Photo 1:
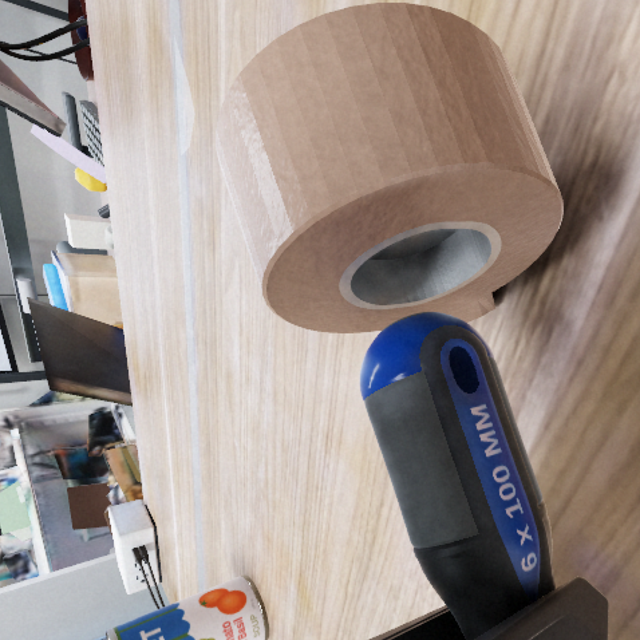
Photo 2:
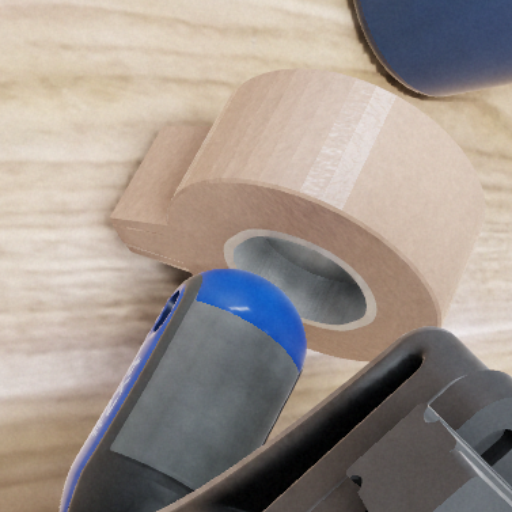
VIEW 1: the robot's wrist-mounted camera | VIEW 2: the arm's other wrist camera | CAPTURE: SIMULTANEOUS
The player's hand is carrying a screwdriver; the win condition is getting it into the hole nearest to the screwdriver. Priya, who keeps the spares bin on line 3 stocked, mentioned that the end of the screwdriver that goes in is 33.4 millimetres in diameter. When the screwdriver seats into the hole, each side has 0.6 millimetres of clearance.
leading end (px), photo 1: (410, 321)
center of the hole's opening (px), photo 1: (423, 271)
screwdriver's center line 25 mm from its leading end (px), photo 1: (442, 415)
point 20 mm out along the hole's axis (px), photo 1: (451, 348)
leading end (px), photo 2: (261, 288)
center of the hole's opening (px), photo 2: (299, 283)
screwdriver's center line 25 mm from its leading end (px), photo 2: (212, 378)
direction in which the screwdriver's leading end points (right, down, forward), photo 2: [0.42, -0.85, 0.31]
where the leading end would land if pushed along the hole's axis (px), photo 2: (276, 258)
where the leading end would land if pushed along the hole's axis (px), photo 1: (399, 290)

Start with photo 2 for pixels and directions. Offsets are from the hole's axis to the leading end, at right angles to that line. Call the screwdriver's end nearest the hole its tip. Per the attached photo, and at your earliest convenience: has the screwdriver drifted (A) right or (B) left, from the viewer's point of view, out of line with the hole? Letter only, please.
B

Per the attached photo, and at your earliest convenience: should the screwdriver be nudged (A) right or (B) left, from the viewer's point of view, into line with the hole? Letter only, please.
A

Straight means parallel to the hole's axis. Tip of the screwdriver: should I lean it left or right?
Left.

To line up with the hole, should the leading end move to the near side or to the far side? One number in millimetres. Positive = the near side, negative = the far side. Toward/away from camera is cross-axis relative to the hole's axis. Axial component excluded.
-5.8

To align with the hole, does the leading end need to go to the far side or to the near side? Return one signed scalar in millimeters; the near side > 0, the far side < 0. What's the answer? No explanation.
-5.8
